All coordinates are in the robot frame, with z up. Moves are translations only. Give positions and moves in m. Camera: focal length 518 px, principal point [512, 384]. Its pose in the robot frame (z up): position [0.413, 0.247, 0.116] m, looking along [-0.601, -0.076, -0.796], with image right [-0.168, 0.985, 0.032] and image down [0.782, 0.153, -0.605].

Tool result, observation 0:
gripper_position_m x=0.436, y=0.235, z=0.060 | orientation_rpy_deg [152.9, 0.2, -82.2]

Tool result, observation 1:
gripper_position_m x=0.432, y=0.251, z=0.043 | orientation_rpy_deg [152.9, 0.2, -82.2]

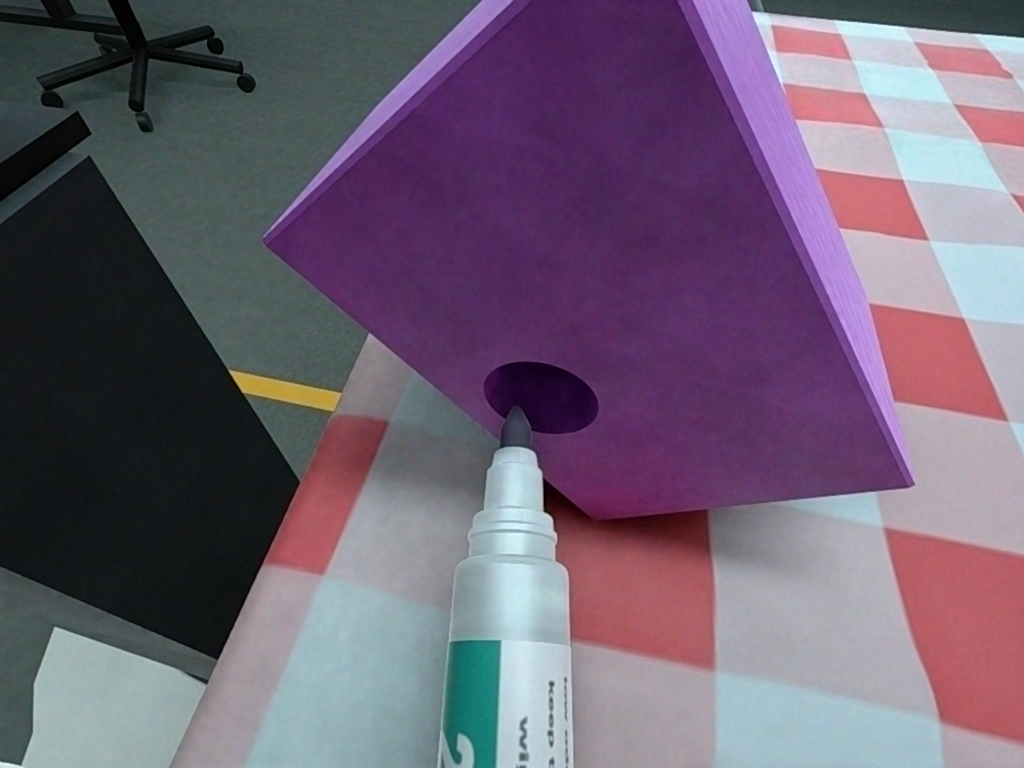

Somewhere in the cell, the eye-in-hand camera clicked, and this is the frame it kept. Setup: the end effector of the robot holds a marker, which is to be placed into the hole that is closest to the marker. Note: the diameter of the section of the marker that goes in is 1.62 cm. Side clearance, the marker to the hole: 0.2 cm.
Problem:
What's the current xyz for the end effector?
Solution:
x=0.432, y=0.251, z=0.043
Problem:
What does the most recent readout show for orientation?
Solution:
[152.9, 0.2, -82.2]
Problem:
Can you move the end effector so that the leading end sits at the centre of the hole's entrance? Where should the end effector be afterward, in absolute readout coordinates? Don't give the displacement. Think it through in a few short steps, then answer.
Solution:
Now at x=0.432, y=0.251, z=0.043
Move by x=-0.003, y=0.004, z=0.000
x: 0.432 - 0.003 = 0.429
y: 0.251 + 0.004 = 0.255
z: 0.043 + 0.000 = 0.043
Final answer: x=0.429, y=0.255, z=0.043
